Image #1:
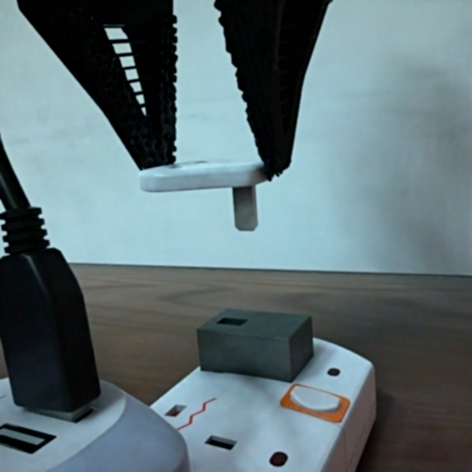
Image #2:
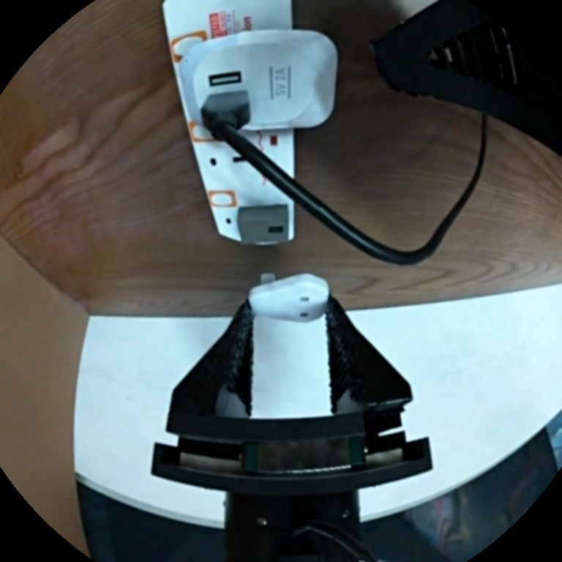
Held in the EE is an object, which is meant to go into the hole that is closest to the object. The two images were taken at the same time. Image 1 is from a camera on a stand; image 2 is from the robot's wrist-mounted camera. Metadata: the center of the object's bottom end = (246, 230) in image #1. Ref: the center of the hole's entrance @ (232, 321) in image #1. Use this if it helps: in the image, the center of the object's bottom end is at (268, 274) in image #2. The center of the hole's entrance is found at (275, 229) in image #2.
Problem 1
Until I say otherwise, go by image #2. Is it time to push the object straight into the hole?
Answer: No. Swing the object's tail end 2° to the right and 3° further from the camera, pivoting on its leading end. Turn it 3° clockwise, as seen from its tail end. Shift the object 5.5 mm to the right and 7.2 mm nearer to the camera. Then push it straight in.

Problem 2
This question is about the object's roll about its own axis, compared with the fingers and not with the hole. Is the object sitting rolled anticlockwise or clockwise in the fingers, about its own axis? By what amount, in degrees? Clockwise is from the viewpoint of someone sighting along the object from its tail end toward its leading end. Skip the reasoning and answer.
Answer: Anticlockwise, 2°

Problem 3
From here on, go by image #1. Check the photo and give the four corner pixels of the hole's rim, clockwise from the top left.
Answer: (215, 323), (223, 317), (248, 319), (240, 325)

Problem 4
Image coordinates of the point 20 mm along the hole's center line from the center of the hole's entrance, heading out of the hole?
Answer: (227, 270)

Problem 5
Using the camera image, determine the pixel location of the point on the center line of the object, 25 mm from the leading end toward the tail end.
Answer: (242, 163)

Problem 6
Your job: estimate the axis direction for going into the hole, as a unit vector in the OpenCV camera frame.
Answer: [0.08, 0.98, 0.16]

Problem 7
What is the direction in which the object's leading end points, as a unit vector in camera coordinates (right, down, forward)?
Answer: [0.07, 0.97, 0.22]

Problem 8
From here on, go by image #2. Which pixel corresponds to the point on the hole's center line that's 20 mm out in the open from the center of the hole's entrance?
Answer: (276, 251)

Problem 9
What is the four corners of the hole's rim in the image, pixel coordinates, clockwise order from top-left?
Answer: (267, 226), (283, 226), (283, 232), (268, 233)

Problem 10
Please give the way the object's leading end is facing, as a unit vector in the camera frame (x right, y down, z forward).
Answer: [0.00, -0.82, 0.58]

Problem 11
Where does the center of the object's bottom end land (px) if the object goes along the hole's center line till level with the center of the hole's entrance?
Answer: (268, 236)

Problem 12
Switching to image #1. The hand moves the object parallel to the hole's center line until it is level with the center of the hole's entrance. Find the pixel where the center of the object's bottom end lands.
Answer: (253, 316)

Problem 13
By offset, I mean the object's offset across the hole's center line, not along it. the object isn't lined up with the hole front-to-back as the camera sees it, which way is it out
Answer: back, away from the camera

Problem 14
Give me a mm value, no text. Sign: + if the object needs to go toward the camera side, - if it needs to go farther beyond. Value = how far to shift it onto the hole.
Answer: 3.5
